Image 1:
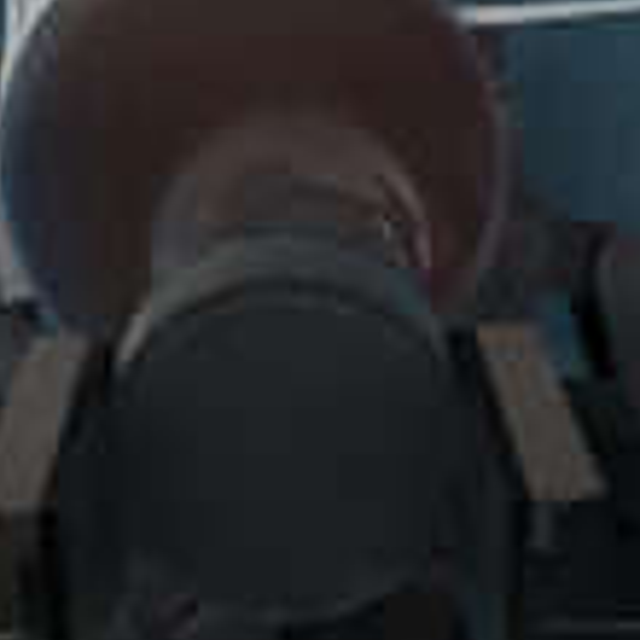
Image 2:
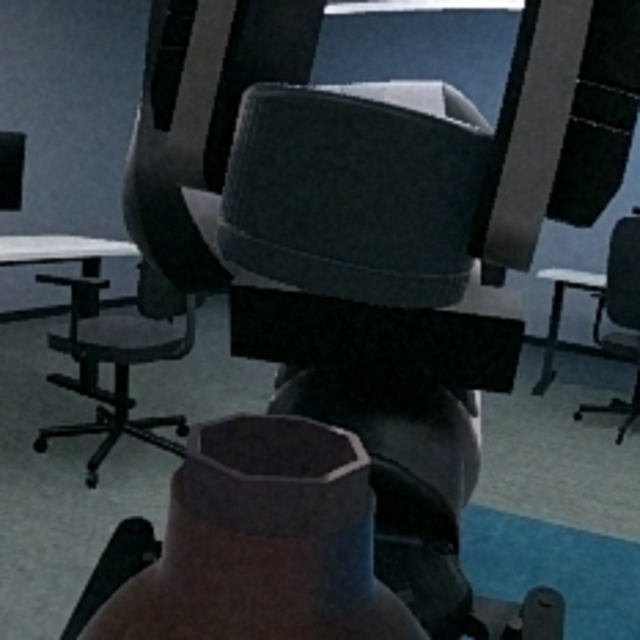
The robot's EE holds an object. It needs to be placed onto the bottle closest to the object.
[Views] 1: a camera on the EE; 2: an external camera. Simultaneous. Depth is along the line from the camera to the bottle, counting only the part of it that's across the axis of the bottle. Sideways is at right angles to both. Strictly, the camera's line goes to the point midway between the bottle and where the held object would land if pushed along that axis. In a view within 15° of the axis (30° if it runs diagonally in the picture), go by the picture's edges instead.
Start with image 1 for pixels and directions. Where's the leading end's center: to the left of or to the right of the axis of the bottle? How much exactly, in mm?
left, 5.9 mm

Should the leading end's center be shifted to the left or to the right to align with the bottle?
right

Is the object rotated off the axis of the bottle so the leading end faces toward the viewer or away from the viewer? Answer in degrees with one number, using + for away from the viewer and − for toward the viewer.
+7.0

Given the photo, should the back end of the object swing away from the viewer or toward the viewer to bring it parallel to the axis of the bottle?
away

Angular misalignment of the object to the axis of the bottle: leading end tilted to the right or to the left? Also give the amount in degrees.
right, 6.3 degrees

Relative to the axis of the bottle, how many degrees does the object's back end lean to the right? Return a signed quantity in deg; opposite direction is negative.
-6.3
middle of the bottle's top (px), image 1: (315, 298)
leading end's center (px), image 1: (286, 386)
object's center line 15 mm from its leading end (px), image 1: (284, 443)
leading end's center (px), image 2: (340, 267)
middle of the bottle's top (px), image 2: (275, 443)
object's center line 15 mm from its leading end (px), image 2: (367, 141)
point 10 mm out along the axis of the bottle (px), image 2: (281, 368)
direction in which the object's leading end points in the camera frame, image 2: [-0.20, 0.93, 0.30]
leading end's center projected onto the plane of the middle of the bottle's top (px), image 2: (322, 453)
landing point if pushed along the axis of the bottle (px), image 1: (253, 301)
